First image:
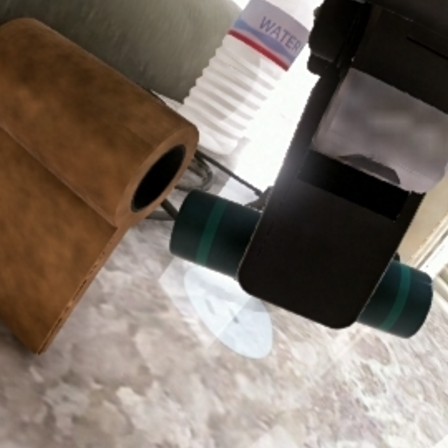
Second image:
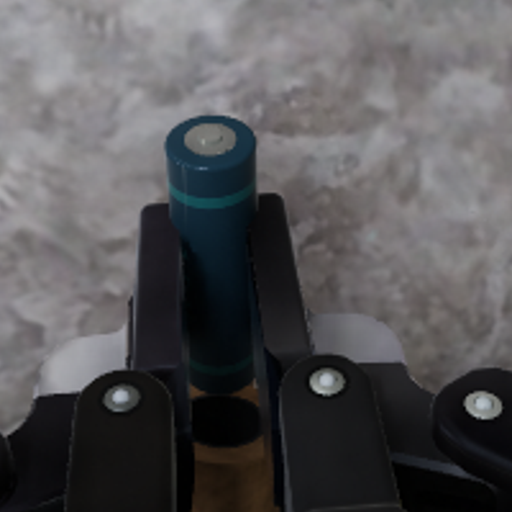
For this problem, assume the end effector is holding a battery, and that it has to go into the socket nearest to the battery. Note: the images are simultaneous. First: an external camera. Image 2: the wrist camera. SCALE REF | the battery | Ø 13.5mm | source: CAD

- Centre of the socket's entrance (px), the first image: (159, 179)
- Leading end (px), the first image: (180, 220)
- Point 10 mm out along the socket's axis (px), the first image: (199, 210)
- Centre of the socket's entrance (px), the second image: (221, 419)
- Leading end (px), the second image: (221, 366)
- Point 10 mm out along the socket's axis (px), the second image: (225, 369)
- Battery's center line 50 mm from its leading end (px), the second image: (209, 135)
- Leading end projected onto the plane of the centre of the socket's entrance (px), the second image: (218, 406)
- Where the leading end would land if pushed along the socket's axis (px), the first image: (149, 195)
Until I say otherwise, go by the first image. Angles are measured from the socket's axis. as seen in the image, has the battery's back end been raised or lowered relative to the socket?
it's been raised.
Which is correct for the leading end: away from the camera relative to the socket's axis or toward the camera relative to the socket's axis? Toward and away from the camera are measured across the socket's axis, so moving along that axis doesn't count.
Away
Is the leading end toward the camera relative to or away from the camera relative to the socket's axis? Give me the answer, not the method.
Away
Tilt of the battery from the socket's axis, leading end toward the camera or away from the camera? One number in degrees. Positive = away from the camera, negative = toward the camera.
0
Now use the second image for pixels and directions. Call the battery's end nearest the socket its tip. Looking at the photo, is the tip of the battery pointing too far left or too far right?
It's pointing too far right.
